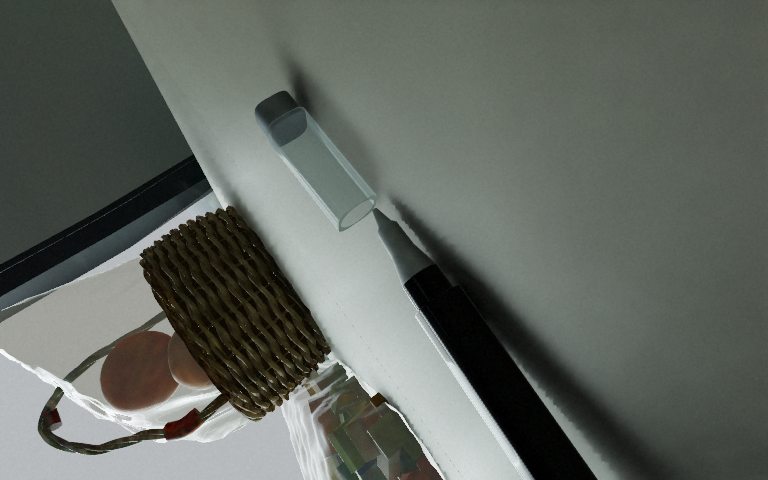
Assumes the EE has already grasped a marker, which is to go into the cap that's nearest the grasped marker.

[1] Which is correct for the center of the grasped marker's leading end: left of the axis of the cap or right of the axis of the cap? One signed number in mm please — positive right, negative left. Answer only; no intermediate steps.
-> 3.4

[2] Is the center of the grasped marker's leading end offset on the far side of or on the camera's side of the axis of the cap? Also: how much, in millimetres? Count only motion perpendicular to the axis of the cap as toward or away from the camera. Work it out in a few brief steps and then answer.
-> Leading end at (373, 208), cap at (357, 213)
Gap along the axis ≈ 1.9 mm
Pushed straight in, it lands at (368, 201)
Its miss has a component of 2.4 px towards the camera
Scale that way ≈ 1.46 px/mm
Offset = 2.4 / 1.46 = 1.6 mm
Answer: camera's side, 1.6 mm

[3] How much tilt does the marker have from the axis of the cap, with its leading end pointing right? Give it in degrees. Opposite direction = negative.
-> 5

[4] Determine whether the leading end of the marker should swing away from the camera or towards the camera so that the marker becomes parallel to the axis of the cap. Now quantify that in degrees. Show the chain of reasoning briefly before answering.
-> If it were straight, the marker would be seen about 73° from end-on
It's seen about 71° from end-on
Its back end leans 73 - 71 = 2° towards the camera, so its leading end points away from the camera
Answer: towards, 2°

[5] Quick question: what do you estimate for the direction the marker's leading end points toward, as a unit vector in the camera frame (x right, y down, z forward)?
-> [-0.54, -0.80, 0.27]

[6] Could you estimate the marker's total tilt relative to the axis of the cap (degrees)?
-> 5°
